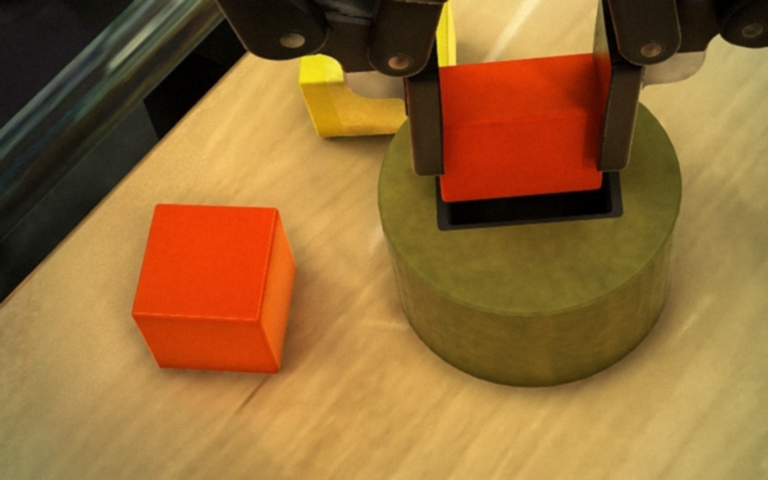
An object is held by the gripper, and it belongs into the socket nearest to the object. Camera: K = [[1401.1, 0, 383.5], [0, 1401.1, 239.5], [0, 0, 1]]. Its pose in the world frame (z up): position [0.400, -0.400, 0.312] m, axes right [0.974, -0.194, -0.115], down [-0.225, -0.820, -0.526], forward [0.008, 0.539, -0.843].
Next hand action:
Shift the object 1.8 mm to the right and 1.9 mm nearer to the camera. Then push it straight in.
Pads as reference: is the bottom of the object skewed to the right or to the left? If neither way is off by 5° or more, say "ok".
ok
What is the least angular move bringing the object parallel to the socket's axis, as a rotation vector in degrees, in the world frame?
[-1, -1, 0]
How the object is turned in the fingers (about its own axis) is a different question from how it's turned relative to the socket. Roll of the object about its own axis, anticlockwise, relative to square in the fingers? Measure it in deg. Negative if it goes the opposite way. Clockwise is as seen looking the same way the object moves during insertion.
+2
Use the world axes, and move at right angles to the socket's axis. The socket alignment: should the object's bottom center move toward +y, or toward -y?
-y
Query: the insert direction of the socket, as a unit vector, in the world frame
[0.00, 0.00, -1.00]
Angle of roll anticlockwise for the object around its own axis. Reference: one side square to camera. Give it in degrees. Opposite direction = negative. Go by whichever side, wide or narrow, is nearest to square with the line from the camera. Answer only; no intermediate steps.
+5
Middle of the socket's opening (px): (527, 182)
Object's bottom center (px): (518, 163)
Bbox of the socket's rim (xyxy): [444, 139, 614, 225]
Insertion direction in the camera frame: [0.12, 0.53, 0.84]
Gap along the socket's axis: 5.0 mm
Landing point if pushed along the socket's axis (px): (519, 175)
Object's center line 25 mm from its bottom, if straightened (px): (515, 98)
